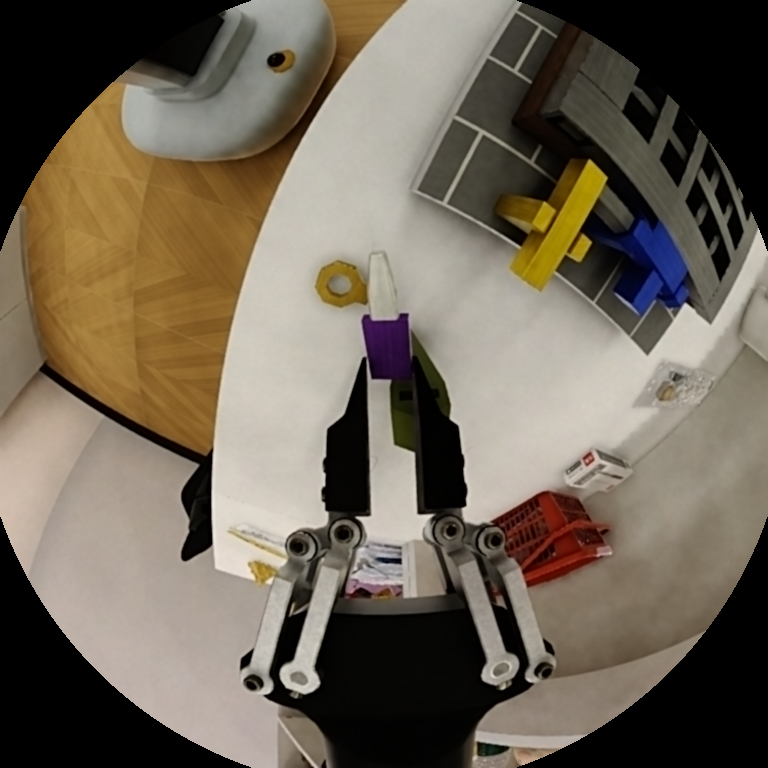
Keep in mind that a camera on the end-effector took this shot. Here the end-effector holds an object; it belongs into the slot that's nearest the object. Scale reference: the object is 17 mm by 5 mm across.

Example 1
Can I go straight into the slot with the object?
Not yet. Twist the object 8 deg counterclockwise, as seen from its back end. Move the object 11.3 mm right and 0.7 mm away from the camera. Then push it straight in.
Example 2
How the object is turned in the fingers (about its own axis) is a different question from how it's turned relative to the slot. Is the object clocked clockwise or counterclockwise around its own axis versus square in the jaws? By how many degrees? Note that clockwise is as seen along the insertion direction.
Clockwise, 8 deg
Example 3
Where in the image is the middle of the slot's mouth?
x=419, y=394
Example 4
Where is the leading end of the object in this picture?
x=392, y=376
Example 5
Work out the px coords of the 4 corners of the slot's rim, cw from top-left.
x=398, y=391, x=438, y=388, x=440, y=397, x=399, y=400
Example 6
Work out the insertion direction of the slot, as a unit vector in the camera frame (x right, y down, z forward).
[0.09, 0.76, 0.65]
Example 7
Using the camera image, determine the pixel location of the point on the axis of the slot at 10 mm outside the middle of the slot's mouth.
x=419, y=377
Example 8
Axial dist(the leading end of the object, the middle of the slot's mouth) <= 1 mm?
No
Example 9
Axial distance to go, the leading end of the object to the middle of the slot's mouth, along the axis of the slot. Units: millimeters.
11.6 mm
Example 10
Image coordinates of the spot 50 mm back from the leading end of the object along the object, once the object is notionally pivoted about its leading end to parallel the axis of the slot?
x=381, y=256
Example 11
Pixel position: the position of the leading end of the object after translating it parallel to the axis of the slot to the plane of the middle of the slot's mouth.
x=393, y=396
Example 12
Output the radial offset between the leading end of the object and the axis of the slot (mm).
11.3 mm
